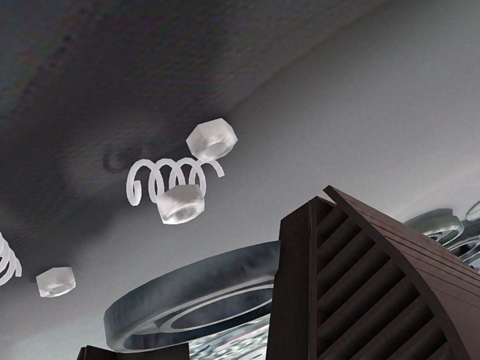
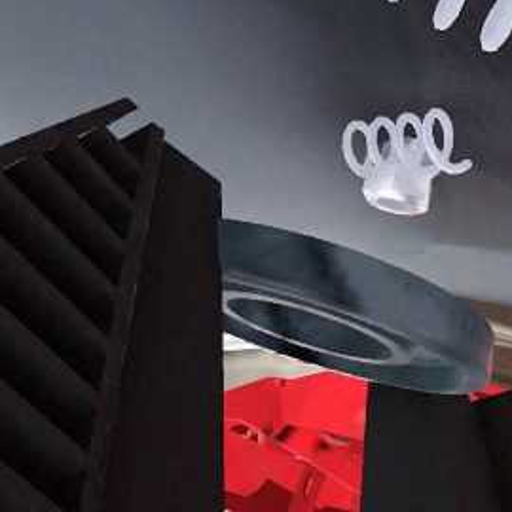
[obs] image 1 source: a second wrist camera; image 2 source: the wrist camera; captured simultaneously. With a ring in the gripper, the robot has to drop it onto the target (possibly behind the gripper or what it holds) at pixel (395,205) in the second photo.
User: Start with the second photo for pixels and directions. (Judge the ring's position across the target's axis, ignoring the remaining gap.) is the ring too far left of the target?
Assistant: yes

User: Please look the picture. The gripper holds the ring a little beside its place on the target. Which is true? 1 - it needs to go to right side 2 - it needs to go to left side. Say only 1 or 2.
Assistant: 1

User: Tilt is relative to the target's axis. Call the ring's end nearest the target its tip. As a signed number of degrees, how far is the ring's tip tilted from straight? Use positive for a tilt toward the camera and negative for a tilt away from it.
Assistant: -5°

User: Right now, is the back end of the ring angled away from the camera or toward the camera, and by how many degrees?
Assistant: Toward the camera, 5 degrees

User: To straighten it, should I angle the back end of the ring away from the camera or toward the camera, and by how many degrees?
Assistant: Away from the camera, 5 degrees

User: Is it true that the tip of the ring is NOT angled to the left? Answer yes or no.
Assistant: yes

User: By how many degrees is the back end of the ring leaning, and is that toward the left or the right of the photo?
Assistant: 3°, toward the left.
